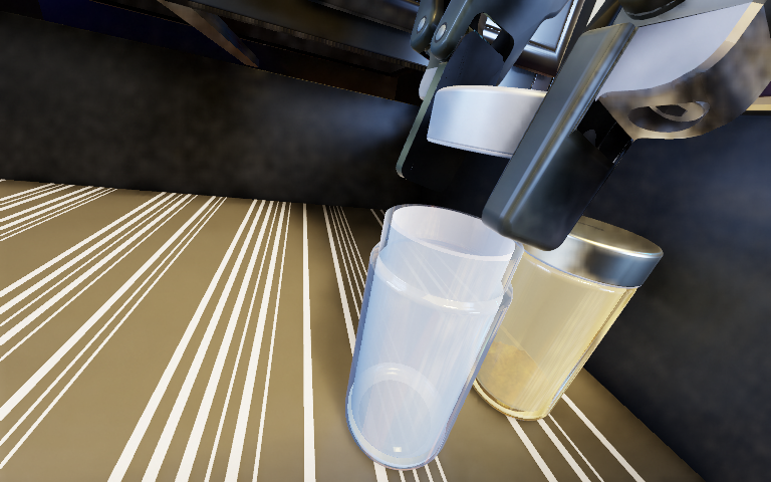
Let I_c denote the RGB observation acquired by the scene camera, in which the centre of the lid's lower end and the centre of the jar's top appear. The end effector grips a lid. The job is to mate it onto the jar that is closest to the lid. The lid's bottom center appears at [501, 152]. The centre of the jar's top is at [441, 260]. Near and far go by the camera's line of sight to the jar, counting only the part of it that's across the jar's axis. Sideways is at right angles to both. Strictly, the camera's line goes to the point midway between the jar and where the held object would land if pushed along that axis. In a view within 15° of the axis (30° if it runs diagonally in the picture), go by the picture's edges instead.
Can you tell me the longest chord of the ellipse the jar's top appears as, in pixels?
145 px

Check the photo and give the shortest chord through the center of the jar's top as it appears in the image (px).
62 px

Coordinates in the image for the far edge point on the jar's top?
[451, 238]

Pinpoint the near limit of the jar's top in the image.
[426, 296]

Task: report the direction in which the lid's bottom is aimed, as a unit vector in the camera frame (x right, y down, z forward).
[-0.15, 0.90, 0.42]

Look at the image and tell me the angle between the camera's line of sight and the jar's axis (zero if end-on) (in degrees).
65 degrees

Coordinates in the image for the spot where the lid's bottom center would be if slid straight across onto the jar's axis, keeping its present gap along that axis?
[475, 148]

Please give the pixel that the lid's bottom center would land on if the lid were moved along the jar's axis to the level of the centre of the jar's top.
[467, 252]

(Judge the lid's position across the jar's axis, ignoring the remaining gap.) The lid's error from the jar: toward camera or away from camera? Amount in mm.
Away from camera, 13 mm.

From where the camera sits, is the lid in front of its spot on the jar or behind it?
behind

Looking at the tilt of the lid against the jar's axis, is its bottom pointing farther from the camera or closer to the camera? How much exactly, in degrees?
farther, 1 degree

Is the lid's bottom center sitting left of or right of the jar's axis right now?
right

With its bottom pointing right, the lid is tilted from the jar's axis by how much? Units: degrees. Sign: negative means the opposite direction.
1
